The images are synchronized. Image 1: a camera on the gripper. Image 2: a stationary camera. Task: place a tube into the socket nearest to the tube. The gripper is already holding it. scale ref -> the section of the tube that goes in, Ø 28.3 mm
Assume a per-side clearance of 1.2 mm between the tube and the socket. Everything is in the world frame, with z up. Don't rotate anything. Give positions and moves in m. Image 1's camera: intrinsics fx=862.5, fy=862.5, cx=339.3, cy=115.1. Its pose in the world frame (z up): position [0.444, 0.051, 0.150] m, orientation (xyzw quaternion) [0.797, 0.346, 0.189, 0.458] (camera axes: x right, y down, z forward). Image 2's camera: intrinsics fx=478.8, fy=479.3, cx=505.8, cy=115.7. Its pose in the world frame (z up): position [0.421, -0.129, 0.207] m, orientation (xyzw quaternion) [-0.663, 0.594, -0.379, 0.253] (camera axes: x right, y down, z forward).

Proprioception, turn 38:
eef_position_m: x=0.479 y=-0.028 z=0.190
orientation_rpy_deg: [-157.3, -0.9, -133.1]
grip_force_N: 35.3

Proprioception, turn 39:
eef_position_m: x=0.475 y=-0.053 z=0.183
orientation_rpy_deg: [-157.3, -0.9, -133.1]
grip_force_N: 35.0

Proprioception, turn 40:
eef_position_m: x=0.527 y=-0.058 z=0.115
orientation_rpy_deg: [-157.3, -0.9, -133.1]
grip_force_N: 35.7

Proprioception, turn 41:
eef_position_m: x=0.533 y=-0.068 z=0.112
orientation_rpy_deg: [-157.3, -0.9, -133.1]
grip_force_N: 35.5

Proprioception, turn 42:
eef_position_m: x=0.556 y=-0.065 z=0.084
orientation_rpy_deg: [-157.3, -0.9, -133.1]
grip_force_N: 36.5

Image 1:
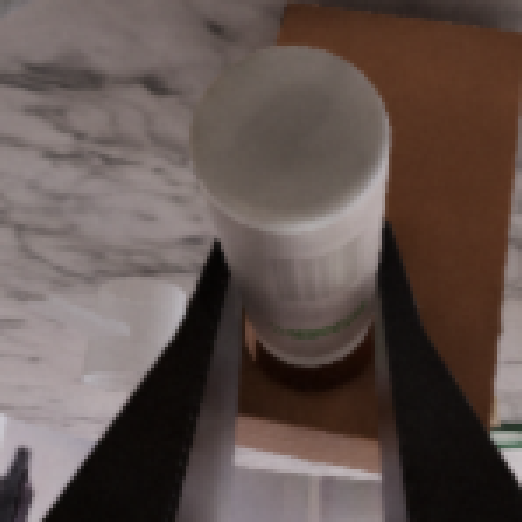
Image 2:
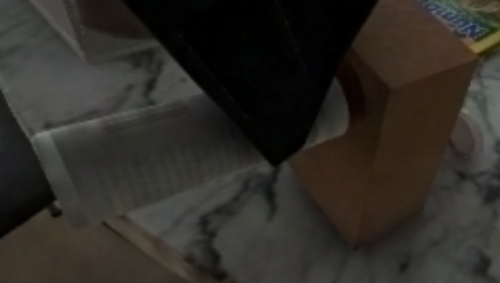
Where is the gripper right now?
x=0.556 y=-0.065 z=0.084
